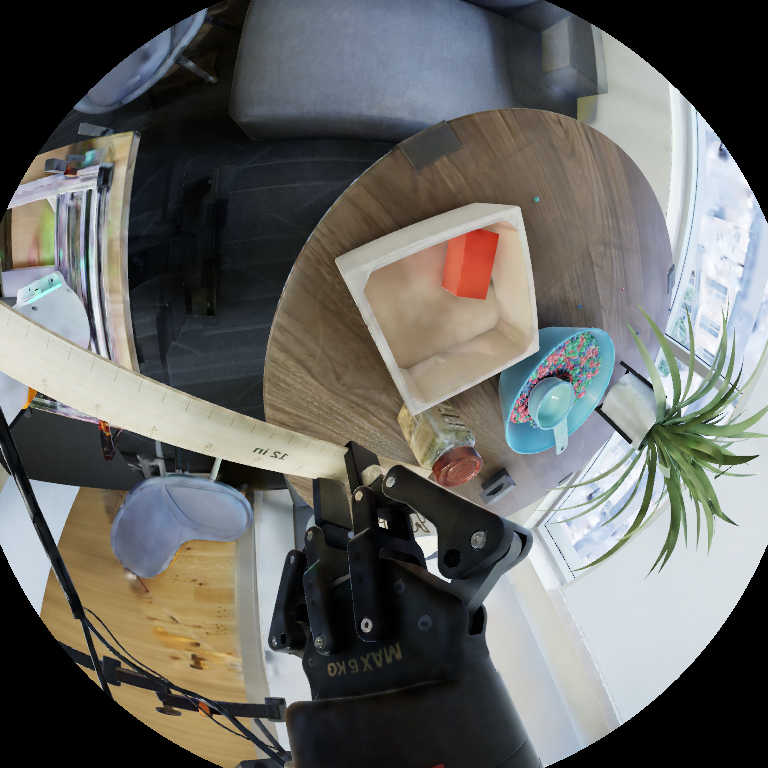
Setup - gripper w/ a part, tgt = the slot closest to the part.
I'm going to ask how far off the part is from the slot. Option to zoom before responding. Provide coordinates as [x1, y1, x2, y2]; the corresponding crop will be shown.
[380, 390, 550, 560]
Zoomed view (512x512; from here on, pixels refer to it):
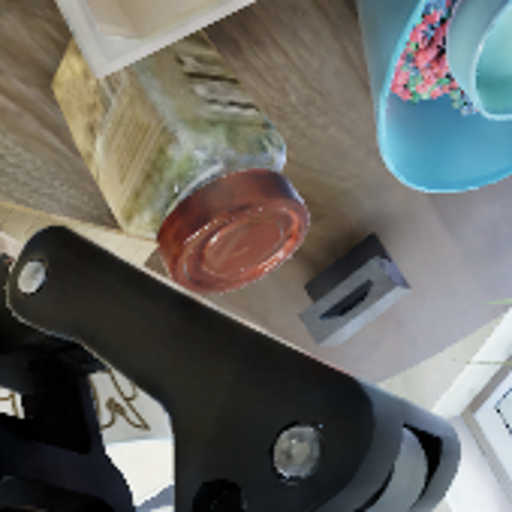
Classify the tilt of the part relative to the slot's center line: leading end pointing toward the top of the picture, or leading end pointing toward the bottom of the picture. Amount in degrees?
Unclear from this view: somewhere between 10° up and 38° down. A closer look or another angle would help.
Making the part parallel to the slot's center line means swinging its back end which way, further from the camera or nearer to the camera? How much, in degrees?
Hard to tell from this view: somewhere between 19° nearer and 29° further. A closer look or another angle would help.
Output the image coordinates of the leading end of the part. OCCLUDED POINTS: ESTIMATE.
(118, 275)
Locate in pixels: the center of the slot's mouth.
(348, 303)
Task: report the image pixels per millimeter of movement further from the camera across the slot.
1.8
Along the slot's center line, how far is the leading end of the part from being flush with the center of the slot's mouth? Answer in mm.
Unclear from nearly end-on: about 220 to 268 mm. A side view would help.
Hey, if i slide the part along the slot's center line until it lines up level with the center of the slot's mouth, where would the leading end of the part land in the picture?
(344, 303)
